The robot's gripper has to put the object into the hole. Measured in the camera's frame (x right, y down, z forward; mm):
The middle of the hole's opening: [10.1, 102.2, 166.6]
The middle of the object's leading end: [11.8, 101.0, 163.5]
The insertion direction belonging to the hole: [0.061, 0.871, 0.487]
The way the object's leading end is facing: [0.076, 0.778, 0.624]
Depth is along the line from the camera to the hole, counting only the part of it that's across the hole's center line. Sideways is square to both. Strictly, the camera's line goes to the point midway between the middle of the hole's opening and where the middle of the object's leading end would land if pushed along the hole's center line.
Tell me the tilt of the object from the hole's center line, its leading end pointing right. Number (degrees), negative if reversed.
+1
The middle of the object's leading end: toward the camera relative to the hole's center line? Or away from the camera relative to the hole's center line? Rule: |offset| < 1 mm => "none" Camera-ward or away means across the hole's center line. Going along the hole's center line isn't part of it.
toward
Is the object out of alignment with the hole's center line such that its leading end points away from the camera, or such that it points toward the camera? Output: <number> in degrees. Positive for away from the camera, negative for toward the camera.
+10
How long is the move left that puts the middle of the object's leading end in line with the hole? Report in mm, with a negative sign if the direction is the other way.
+1.9
